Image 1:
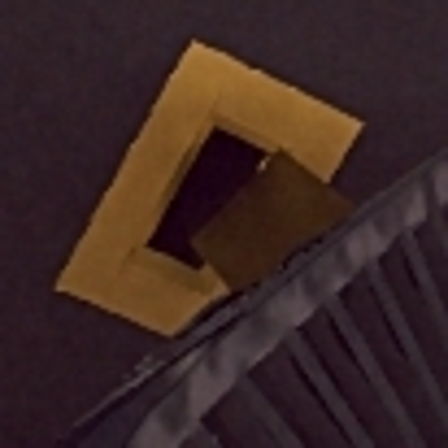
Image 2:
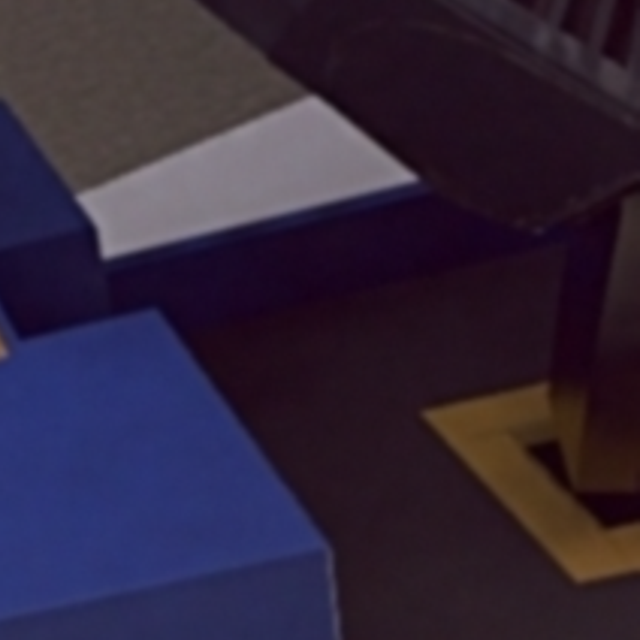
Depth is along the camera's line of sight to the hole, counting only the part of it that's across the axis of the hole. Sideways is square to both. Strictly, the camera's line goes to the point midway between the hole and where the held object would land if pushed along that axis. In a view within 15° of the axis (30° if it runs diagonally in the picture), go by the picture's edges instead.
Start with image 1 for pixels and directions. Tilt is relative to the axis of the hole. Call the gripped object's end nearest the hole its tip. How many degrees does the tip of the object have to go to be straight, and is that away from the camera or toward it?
5°, toward the camera
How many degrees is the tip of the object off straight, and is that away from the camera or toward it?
5°, away from the camera
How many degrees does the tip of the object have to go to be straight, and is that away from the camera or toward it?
5°, toward the camera
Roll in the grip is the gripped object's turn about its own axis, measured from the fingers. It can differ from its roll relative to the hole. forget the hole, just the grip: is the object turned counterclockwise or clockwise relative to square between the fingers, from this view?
clockwise
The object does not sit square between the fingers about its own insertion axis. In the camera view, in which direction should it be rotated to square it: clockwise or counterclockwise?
Counterclockwise
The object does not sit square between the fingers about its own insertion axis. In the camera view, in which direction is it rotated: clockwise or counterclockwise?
Clockwise
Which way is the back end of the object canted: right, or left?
It's canted right.
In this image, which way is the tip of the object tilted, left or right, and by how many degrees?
Left, 7 degrees
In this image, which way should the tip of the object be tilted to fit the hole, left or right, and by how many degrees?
Right, 7 degrees
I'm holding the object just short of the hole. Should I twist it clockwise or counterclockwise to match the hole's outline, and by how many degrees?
Counterclockwise, 19 degrees.
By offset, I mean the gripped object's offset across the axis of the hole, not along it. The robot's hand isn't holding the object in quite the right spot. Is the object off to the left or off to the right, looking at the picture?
It's off to the right.
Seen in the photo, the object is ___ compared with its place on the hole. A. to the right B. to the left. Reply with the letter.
A
